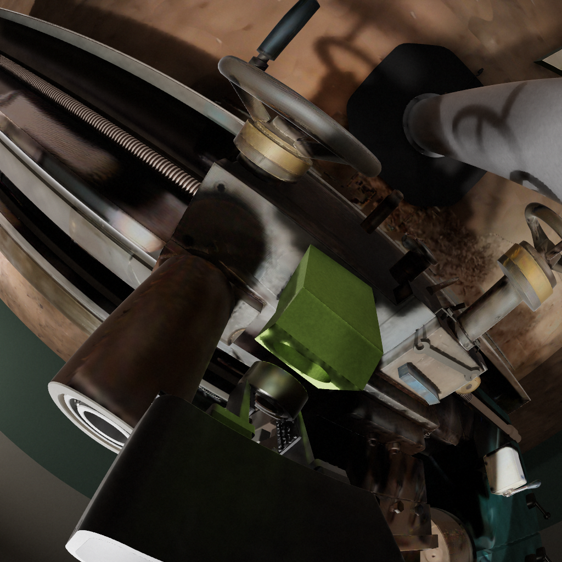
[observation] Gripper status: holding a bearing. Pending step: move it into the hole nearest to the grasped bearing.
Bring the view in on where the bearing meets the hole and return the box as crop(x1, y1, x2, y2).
crop(200, 310, 340, 450)
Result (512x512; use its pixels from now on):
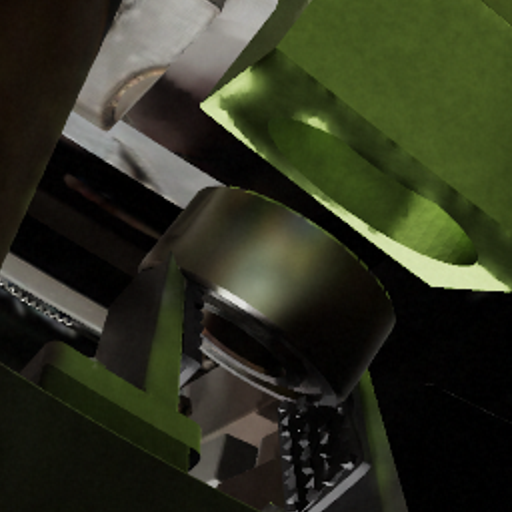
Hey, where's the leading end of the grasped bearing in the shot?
(294, 261)
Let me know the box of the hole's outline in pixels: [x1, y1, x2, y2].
[268, 117, 478, 266]
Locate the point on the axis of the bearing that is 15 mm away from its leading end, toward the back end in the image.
(254, 316)
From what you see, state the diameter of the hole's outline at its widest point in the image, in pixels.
251
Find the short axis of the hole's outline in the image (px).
59
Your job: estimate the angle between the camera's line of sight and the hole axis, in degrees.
77
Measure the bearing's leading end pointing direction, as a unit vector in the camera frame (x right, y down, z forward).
[0.54, -0.60, 0.59]
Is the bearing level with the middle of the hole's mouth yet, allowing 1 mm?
no
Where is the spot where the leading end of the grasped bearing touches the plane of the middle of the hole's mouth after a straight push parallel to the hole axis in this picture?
(353, 179)
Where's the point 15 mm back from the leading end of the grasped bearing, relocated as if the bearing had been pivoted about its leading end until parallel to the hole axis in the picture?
(252, 318)
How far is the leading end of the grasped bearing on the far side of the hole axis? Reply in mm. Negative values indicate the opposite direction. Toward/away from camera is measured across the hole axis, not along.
-4
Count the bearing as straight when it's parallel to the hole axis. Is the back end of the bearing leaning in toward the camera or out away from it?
toward
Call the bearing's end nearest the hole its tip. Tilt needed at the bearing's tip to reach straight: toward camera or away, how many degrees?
Toward, 12°
